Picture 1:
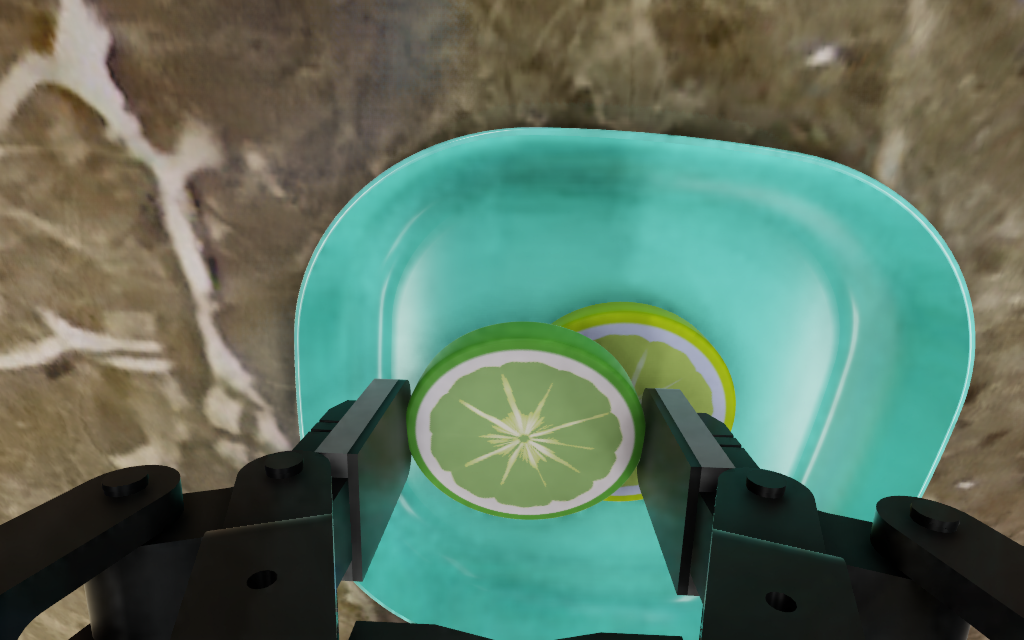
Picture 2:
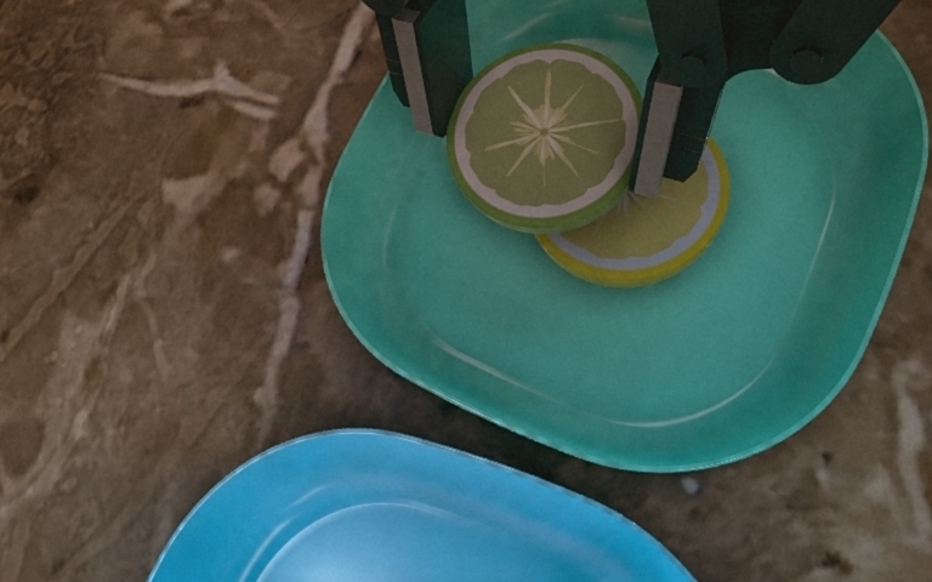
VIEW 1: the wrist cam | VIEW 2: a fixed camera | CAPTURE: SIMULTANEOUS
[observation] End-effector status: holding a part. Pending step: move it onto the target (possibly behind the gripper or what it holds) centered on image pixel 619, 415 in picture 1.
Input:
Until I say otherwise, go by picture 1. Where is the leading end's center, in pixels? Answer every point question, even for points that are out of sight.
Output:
(525, 413)
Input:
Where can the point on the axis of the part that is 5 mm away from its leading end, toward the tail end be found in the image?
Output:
(524, 428)
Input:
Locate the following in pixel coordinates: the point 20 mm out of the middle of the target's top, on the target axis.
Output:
(628, 474)
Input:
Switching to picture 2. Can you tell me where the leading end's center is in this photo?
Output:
(547, 146)
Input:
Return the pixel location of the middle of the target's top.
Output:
(623, 185)
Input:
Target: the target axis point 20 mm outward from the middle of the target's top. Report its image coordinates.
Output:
(623, 143)
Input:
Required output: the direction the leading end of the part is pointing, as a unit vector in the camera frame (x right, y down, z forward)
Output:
[0.22, 0.25, 0.94]
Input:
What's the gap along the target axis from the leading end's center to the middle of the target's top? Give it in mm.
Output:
5.1 mm
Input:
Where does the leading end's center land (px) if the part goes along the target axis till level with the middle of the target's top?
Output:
(549, 156)
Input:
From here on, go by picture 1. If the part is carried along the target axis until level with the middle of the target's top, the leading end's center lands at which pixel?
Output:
(526, 400)
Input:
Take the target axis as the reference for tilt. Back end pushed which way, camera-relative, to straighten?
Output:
Toward the camera.
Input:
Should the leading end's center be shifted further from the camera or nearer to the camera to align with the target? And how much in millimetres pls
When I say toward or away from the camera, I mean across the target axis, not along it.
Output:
further, 4.5 mm
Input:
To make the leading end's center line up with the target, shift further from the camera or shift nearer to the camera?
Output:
further
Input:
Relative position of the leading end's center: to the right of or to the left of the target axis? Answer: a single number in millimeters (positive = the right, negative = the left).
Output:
-21.0
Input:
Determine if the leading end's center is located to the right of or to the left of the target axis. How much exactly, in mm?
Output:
left, 21.0 mm
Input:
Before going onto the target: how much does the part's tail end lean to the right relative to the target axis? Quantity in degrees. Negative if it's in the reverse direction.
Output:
0.7
